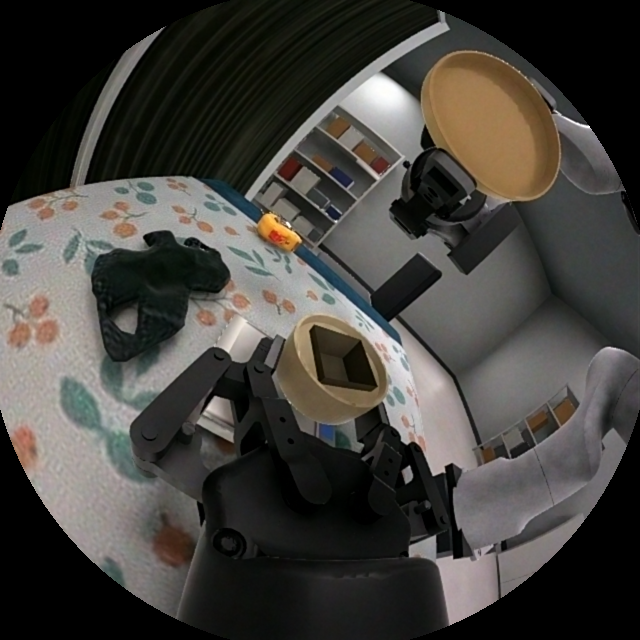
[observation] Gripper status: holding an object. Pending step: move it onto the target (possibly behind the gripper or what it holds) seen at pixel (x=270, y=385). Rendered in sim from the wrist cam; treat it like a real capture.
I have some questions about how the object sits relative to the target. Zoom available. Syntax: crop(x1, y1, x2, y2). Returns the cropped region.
crop(80, 200, 410, 530)
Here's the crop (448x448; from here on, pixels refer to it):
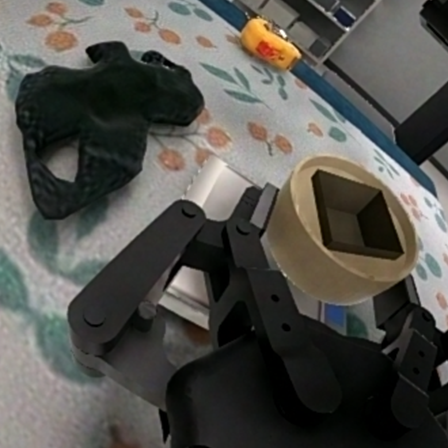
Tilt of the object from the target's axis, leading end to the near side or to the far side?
far side
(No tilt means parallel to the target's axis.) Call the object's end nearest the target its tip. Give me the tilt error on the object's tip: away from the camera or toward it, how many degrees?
Away from the camera, 6.2°
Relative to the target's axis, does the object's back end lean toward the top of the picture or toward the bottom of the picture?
up
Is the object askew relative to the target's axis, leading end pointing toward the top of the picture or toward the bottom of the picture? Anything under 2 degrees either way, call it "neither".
down
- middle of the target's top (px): (258, 251)
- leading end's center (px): (326, 244)
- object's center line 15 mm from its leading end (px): (344, 228)
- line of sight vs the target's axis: 43.0 degrees
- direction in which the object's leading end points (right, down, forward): [-0.52, 0.67, 0.52]
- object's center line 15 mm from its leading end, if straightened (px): (347, 229)
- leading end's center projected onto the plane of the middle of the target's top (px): (281, 277)
